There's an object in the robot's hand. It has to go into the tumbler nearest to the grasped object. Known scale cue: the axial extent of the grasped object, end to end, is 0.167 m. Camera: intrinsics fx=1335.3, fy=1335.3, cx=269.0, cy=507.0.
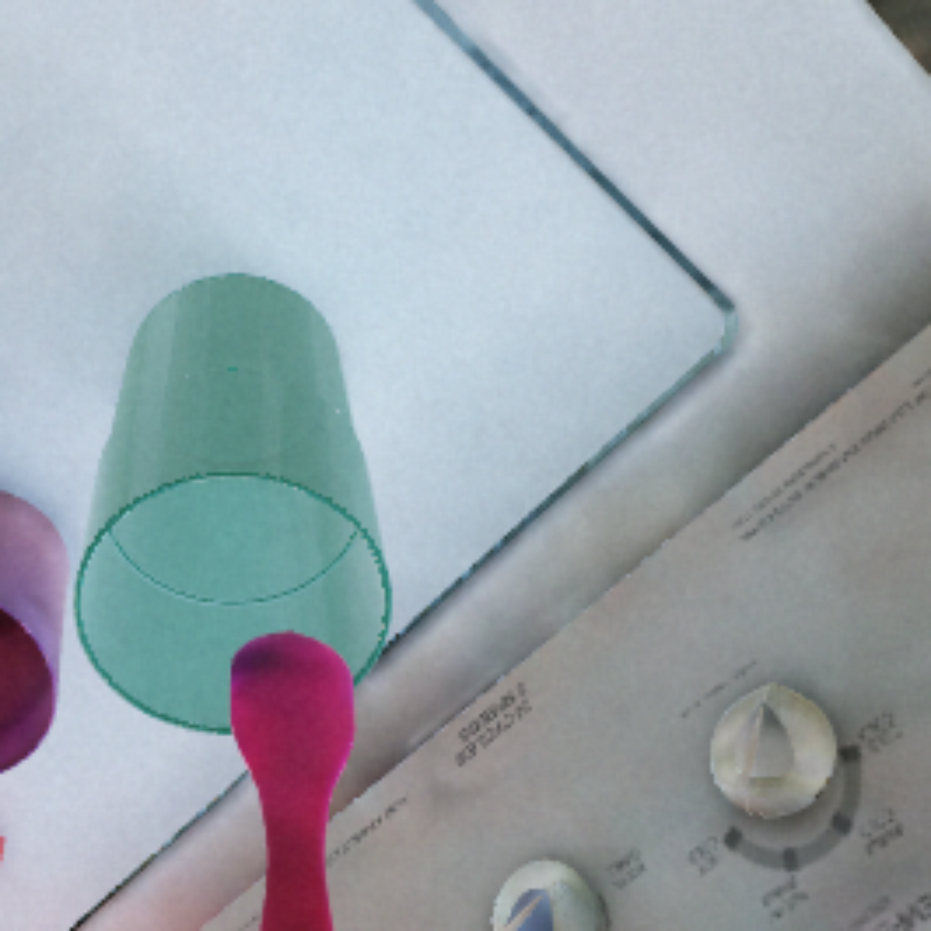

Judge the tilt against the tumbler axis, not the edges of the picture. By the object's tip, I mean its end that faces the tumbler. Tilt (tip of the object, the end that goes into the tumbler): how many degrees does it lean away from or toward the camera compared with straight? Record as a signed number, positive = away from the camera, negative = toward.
1.9°

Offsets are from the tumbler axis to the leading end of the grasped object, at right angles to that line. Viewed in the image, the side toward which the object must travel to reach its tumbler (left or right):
Left

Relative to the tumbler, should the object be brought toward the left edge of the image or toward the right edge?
It should be brought toward the left edge.

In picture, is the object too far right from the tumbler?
Yes
